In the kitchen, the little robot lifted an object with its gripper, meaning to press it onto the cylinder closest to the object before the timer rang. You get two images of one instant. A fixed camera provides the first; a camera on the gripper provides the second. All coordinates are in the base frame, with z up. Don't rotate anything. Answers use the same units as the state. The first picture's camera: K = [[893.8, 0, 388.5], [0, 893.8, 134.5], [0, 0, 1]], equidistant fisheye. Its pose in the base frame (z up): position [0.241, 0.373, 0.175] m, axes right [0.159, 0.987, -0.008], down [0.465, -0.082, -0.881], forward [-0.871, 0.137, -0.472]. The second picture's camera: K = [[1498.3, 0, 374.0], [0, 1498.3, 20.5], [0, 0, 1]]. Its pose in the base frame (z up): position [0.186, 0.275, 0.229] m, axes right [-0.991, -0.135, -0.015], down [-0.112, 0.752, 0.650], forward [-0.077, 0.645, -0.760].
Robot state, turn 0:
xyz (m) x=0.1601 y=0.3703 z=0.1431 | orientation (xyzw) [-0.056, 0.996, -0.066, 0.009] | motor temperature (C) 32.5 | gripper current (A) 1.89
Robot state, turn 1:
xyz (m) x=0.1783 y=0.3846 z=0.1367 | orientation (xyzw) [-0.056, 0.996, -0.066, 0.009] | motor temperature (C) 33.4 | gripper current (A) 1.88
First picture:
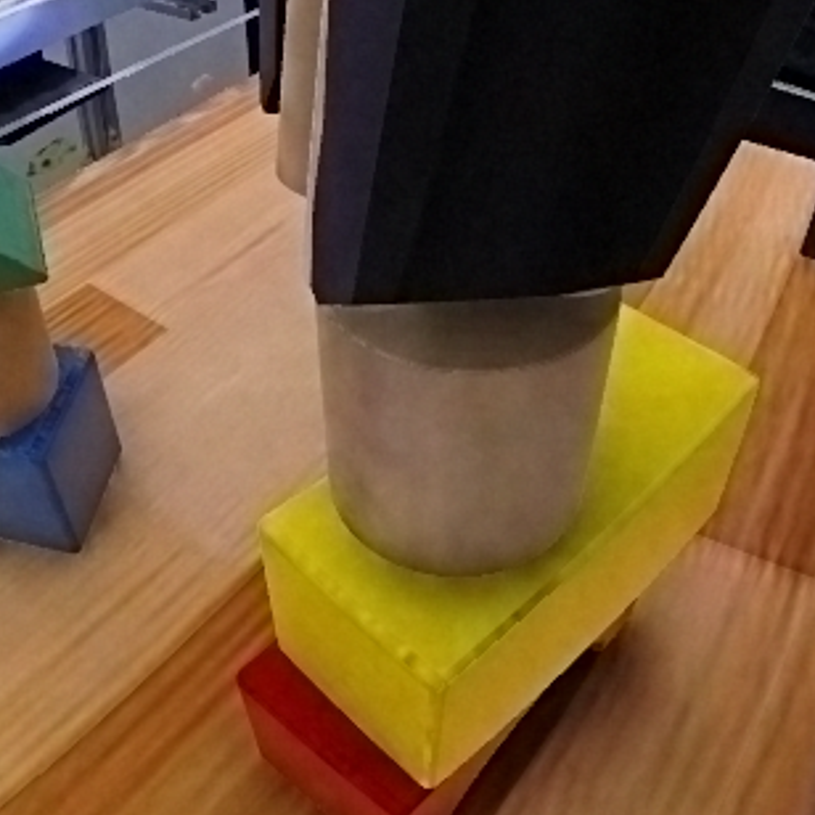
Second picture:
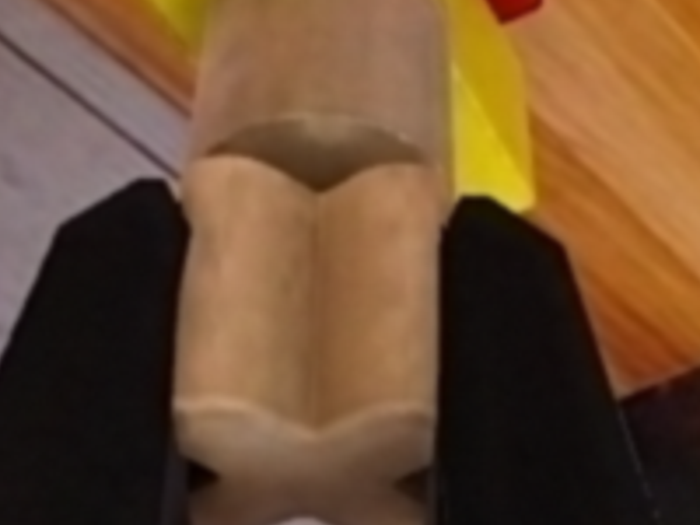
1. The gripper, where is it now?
x=0.1783 y=0.3846 z=0.1367

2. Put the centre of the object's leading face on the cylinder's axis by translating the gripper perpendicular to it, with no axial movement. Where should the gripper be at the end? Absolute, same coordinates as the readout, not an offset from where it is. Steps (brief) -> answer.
Now at x=0.1783 y=0.3846 z=0.1367
Move by x=-0.0004 y=0.0031 z=0.0000
x: 0.1783 - 0.0004 = 0.1779
y: 0.3846 + 0.0031 = 0.3877
z: 0.1367 + 0.0000 = 0.1367
Final answer: x=0.1779 y=0.3877 z=0.1367

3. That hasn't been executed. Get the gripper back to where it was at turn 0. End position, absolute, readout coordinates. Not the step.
x=0.1601 y=0.3703 z=0.1431

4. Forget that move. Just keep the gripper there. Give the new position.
x=0.1783 y=0.3846 z=0.1367
